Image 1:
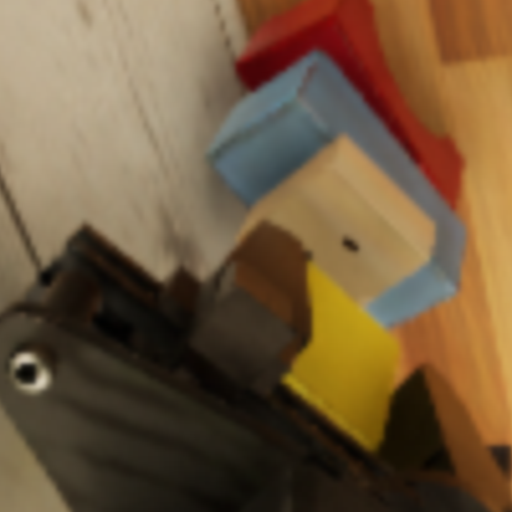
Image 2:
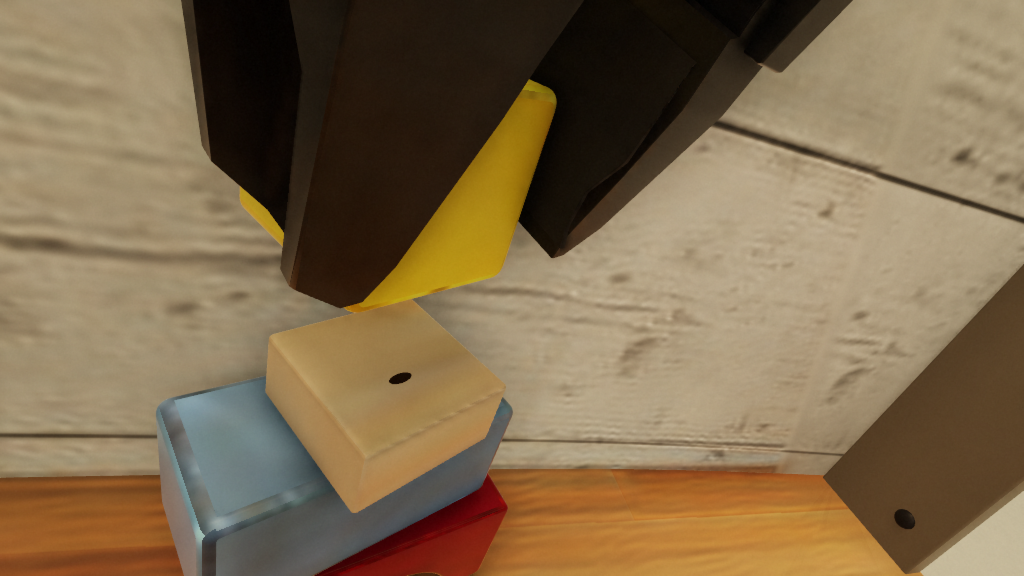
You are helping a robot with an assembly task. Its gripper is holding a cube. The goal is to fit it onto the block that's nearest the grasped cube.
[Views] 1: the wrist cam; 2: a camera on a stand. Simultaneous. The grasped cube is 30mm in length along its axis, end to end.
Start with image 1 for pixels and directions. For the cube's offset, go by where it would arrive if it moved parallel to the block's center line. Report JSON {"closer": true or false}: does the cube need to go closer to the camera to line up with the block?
{"closer": true}
